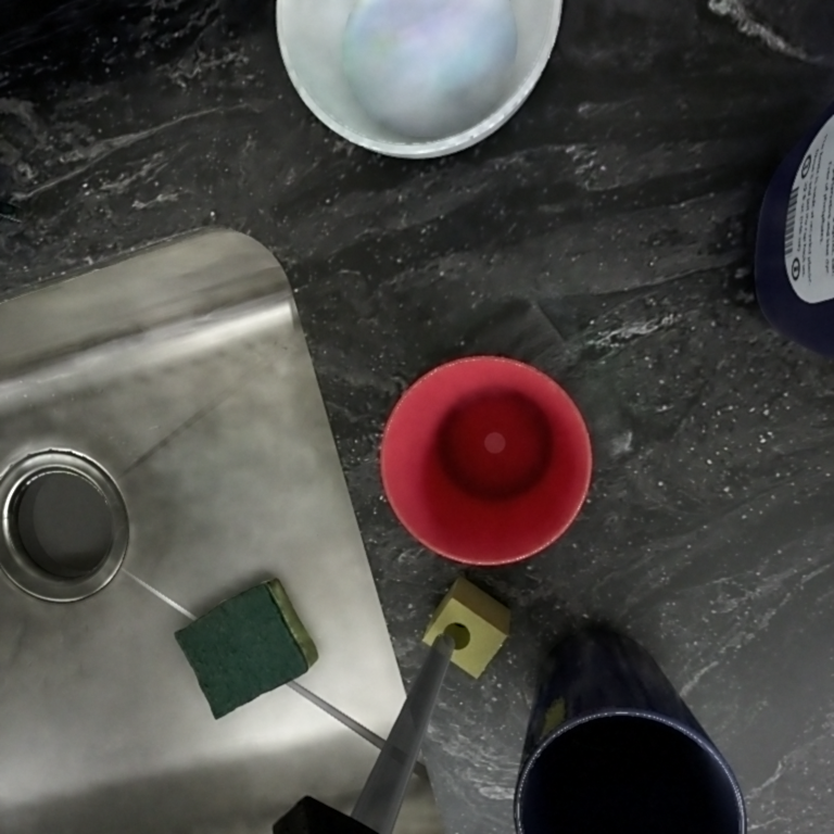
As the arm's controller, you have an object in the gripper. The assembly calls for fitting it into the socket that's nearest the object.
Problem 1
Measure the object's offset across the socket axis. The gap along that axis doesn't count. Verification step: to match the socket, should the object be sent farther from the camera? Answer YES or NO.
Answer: NO
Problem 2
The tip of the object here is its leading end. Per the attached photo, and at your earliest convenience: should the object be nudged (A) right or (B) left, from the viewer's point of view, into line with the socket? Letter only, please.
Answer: A
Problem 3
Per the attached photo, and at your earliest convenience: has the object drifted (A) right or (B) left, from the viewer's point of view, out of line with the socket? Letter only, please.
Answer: B
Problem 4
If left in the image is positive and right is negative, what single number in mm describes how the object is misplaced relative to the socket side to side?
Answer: +4 mm
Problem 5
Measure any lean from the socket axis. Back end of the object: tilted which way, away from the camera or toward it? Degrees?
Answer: Toward the camera, 7°
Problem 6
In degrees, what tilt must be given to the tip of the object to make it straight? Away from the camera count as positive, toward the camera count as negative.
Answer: -7°
